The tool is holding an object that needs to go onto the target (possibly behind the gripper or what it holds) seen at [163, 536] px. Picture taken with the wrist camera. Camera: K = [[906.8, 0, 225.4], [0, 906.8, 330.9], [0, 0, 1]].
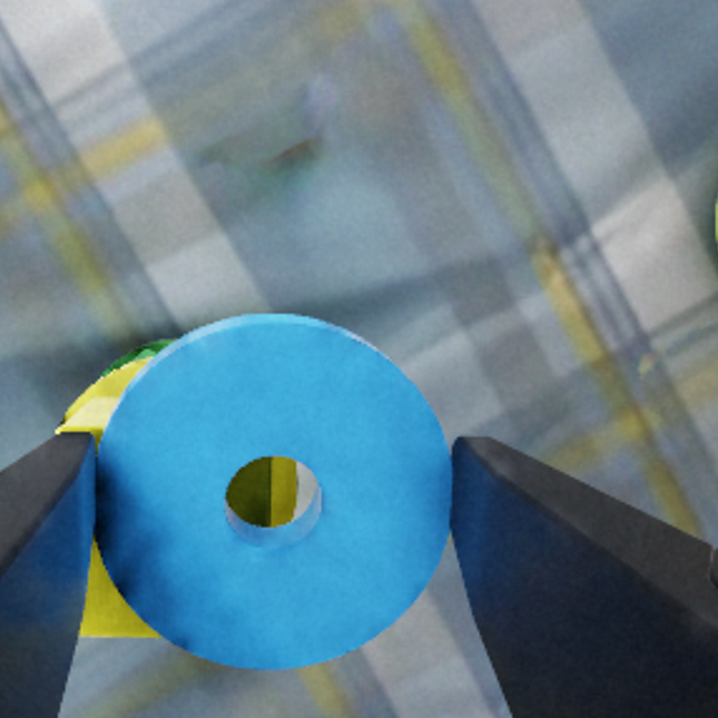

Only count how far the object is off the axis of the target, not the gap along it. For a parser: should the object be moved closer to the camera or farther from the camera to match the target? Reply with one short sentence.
It should be moved farther from the camera.

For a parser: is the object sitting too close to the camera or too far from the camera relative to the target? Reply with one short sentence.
It is too close to the camera.

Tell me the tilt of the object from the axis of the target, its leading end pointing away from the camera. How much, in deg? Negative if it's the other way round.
-6

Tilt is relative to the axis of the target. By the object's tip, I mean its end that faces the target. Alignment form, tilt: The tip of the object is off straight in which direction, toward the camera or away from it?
The tip is off straight by 6° toward the camera.

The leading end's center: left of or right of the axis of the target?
right

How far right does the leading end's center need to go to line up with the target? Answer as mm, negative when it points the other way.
-13.2

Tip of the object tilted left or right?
Left

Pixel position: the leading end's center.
(268, 481)

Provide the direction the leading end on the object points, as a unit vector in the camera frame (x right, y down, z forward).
[-0.03, -0.18, 0.98]

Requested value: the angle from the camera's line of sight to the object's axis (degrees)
20

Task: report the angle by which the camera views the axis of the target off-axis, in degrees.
18

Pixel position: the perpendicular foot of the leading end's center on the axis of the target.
(157, 557)

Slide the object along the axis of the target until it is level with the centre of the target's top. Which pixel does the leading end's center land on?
(266, 466)
